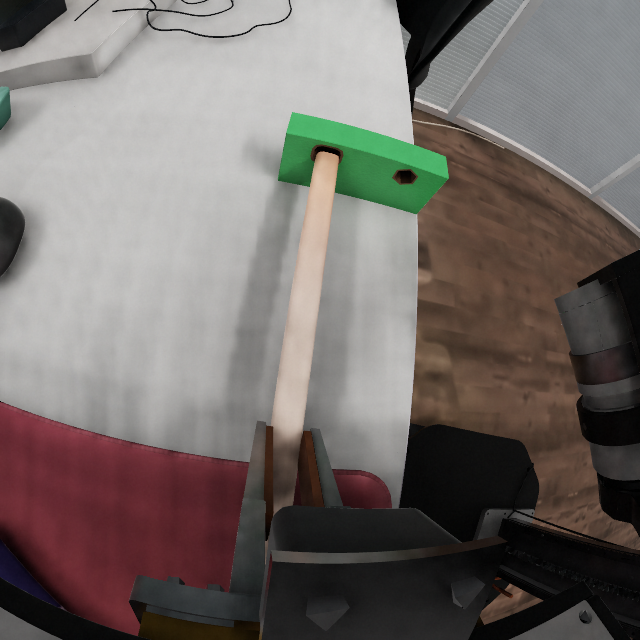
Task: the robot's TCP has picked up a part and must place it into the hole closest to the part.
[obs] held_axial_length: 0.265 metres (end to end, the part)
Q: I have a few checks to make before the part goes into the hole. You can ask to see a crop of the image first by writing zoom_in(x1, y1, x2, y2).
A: zoom_in(280, 120, 380, 220)
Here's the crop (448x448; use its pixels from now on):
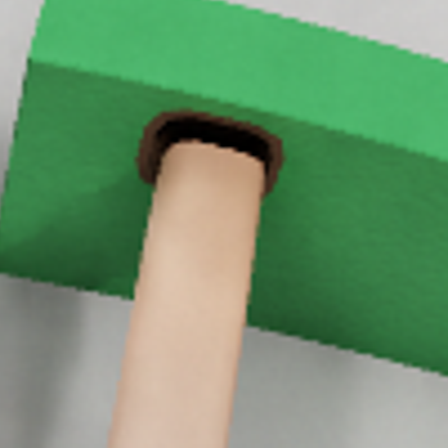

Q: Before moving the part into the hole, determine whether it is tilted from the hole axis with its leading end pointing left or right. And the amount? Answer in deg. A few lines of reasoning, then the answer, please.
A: Leading end at (210, 176)
30 mm back along its center line: (181, 349)
If it were straight, that would be at (184, 353)
The difference has a component of 3.3 px left
At about 8.43 px/mm, that's 3.3 / 8.43 = 0.4 mm
Its tail end leans asin(0.4 / 30) = 1° that way, so its leading end points right
Final answer: right, 1 deg

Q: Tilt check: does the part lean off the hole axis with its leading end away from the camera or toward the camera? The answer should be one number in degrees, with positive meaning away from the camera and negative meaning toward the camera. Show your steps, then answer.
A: Leading end at (210, 176)
30 mm back along its center line: (181, 349)
If it were straight, that would be at (184, 353)
The difference has a component of 3.6 px toward the camera
At about 4.94 px/mm, that's 3.6 / 4.94 = 0.7 mm
Its tail end leans asin(0.7 / 30) = 1° that way, so its leading end points away from the camera
Final answer: 1

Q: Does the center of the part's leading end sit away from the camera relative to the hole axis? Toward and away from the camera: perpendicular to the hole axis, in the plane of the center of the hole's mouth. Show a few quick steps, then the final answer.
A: Leading end at (210, 176), hole at (209, 159)
Gap along the axis ≈ 0.5 mm
Pushed straight in, it lands at (211, 174)
Its miss has a component of 14.7 px away from the camera
Scale that way ≈ 5.19 px/mm
Offset = 14.7 / 5.19 = 2.8 mm
Final answer: yes

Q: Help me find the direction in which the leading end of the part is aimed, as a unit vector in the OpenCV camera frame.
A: [0.12, -0.95, 0.29]
